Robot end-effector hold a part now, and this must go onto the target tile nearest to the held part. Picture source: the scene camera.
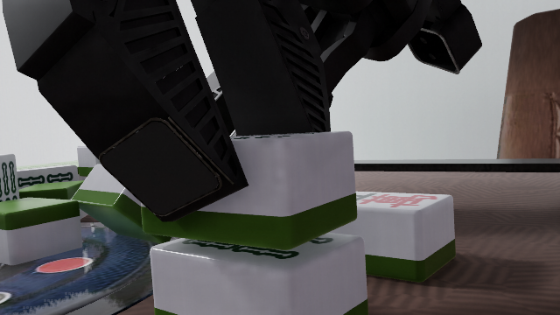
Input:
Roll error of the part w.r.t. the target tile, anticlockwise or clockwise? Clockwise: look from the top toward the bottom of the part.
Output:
Anticlockwise
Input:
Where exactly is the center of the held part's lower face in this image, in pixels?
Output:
(250, 227)
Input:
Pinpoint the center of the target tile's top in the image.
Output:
(255, 240)
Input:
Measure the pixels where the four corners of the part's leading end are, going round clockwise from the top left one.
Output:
(139, 234), (225, 210), (360, 220), (289, 253)
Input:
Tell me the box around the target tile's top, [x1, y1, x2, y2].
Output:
[145, 221, 367, 271]
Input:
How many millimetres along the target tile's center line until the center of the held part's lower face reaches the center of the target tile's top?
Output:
3.5 mm
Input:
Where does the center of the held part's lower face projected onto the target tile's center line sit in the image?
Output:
(254, 228)
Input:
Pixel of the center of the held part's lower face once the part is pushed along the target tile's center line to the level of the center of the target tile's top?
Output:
(251, 239)
